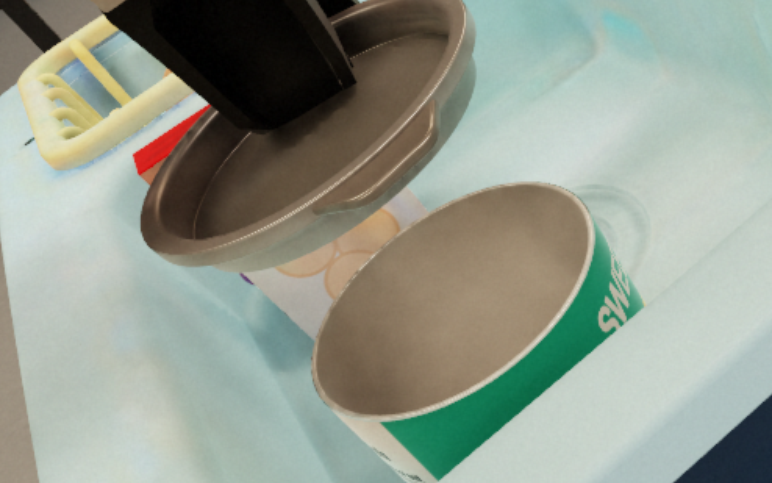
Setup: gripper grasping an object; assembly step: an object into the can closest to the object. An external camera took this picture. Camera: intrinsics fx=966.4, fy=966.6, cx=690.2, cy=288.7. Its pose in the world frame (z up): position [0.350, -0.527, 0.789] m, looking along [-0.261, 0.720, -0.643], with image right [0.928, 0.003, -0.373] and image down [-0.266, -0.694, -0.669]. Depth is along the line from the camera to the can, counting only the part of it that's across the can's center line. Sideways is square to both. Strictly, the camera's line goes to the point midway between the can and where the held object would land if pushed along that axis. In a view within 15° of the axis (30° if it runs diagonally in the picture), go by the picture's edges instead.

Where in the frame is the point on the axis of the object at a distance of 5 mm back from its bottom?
x=316, y=125

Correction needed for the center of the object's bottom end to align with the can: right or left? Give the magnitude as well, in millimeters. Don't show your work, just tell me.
0.0 mm

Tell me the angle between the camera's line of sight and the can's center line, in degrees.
58°

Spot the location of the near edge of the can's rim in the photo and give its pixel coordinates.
x=508, y=362

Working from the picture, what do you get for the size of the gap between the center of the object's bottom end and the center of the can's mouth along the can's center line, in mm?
34.6 mm

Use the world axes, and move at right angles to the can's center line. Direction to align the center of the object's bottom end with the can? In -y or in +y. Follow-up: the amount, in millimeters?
-y, 0.3 mm

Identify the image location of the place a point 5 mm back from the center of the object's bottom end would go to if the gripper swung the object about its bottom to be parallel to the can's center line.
x=318, y=124

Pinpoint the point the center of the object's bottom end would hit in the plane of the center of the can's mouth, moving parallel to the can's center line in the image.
x=448, y=288

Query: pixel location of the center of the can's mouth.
x=449, y=288

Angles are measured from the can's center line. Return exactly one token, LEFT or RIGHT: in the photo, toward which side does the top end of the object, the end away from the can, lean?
LEFT

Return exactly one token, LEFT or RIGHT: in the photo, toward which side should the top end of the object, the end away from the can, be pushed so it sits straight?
RIGHT

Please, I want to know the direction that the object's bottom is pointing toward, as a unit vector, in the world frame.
[0.05, 0.03, -1.00]

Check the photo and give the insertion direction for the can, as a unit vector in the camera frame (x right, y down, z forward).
[0.37, 0.67, 0.64]

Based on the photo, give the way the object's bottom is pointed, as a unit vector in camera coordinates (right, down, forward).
[0.42, 0.63, 0.65]

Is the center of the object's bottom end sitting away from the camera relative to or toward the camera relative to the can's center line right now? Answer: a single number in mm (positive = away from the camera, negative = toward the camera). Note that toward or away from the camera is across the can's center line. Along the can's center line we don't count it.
0.4

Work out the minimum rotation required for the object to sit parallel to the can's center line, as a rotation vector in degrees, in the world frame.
[-2, 3, 0]

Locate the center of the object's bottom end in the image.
x=336, y=148
